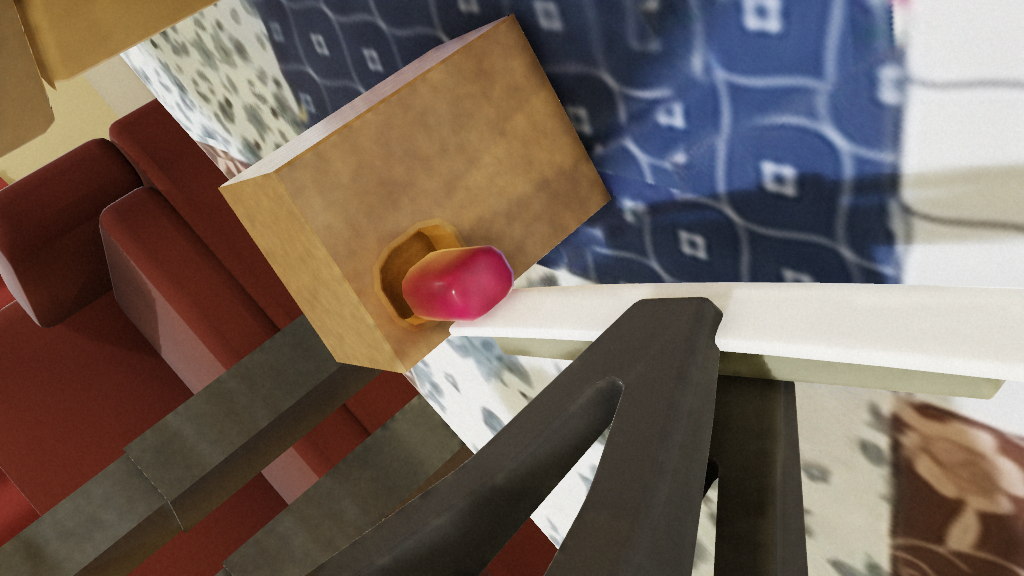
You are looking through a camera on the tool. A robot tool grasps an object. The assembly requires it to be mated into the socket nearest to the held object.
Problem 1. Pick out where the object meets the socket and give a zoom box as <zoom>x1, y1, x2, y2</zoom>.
<zoom>310, 100, 630, 420</zoom>
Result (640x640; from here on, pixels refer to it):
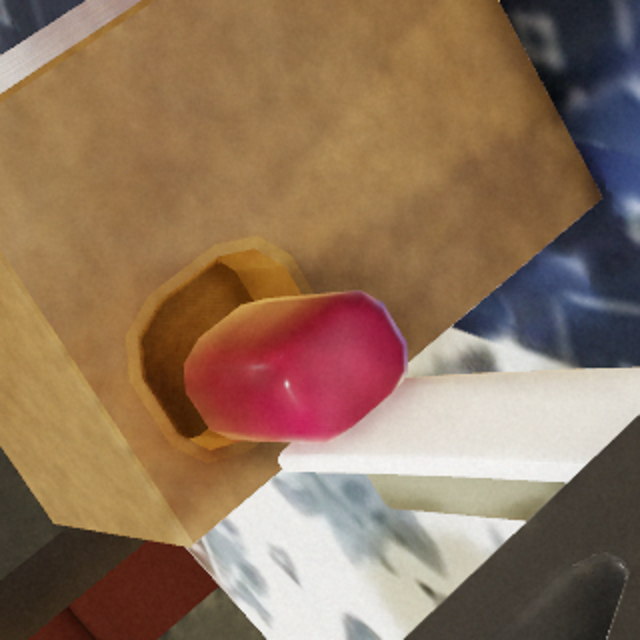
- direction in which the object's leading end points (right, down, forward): [-0.56, 0.00, 0.83]
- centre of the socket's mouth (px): (232, 348)
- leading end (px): (241, 368)
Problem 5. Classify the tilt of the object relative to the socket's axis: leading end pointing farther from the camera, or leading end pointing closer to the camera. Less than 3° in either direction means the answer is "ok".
ok
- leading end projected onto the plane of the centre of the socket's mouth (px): (239, 368)
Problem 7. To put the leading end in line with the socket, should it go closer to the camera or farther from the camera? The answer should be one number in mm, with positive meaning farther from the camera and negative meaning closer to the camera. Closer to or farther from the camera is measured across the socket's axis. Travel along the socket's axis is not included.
-0.8
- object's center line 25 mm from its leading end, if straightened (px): (378, 368)
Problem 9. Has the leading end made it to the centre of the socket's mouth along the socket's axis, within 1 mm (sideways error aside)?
yes
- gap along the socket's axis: 0.5 mm
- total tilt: 1°
